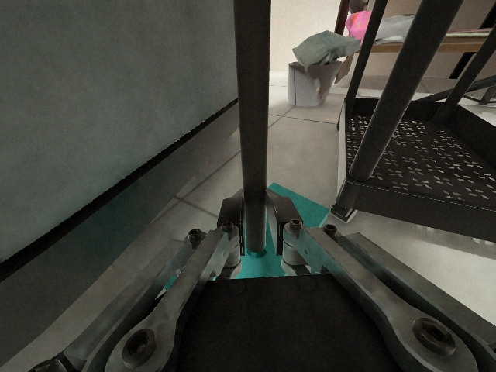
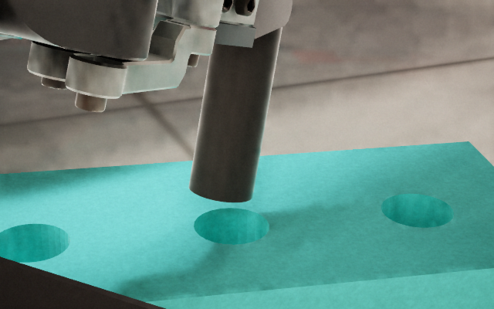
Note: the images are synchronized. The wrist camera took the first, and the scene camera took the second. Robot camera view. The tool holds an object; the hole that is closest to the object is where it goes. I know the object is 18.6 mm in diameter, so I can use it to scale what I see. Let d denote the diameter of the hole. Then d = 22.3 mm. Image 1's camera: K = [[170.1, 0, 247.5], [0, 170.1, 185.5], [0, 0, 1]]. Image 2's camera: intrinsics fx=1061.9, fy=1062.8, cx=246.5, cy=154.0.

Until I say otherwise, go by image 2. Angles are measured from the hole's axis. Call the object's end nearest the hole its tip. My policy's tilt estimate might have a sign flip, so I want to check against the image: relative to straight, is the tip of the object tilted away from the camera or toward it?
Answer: The tip is tilted toward the camera.
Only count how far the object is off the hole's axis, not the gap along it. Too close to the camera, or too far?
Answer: Too close.
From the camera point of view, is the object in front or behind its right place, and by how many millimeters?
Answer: In front, 3 mm
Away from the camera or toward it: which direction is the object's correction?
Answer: Away from the camera.
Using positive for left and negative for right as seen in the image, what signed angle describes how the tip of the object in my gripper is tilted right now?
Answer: 8°
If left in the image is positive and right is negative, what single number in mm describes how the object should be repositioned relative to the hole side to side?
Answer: -3 mm
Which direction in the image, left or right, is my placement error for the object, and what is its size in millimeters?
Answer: Left, 3 mm
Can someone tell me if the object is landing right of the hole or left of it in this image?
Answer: It's landing left of it.
